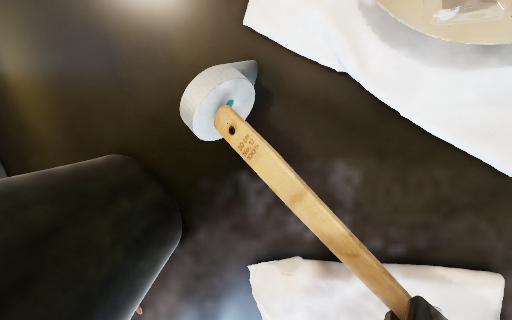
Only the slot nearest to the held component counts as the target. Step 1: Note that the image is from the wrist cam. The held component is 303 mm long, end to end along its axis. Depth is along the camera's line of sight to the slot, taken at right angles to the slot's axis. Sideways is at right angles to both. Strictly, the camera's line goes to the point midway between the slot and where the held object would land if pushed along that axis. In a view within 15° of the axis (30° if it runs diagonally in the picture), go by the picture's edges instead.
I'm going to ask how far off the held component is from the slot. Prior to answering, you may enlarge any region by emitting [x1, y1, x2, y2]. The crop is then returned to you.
[170, 80, 290, 200]
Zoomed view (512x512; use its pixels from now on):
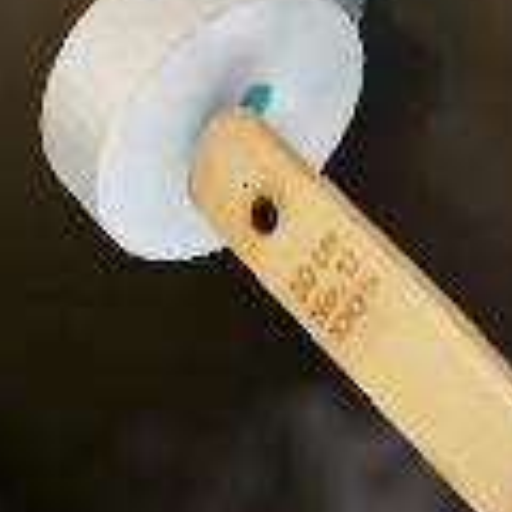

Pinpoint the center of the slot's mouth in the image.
(239, 135)

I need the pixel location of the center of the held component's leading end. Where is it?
(209, 143)

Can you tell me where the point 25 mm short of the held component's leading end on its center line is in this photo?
(293, 230)

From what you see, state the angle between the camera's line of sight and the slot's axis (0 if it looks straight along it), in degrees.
55

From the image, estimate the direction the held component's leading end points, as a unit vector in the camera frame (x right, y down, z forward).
[-0.64, -0.67, 0.37]

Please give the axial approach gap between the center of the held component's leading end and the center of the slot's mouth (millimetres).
2

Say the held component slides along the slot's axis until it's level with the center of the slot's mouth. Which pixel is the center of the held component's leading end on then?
(202, 136)

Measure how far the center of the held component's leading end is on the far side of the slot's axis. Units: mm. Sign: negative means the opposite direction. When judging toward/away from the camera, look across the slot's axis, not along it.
-8
